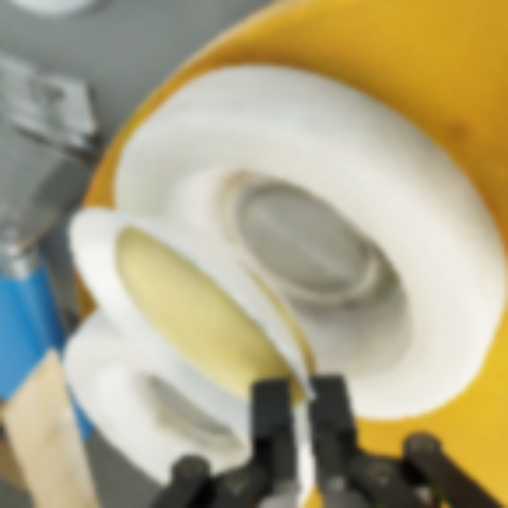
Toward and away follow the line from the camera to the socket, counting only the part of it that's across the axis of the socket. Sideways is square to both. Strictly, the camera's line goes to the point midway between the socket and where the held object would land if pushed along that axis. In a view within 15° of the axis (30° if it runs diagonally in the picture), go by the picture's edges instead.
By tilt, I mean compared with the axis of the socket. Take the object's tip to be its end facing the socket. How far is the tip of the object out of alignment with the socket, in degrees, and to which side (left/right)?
5 degrees, right
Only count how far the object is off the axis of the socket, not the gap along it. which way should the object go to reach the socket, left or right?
right
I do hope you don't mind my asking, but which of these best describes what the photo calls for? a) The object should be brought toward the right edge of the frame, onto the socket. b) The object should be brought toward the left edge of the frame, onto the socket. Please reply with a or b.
a
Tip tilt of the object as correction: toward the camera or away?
As correction, the tip should be tilted 9° away from the camera.
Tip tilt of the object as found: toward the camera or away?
As found, the tip is tilted 9° toward the camera.
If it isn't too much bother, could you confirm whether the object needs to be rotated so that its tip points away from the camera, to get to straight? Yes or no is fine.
Yes
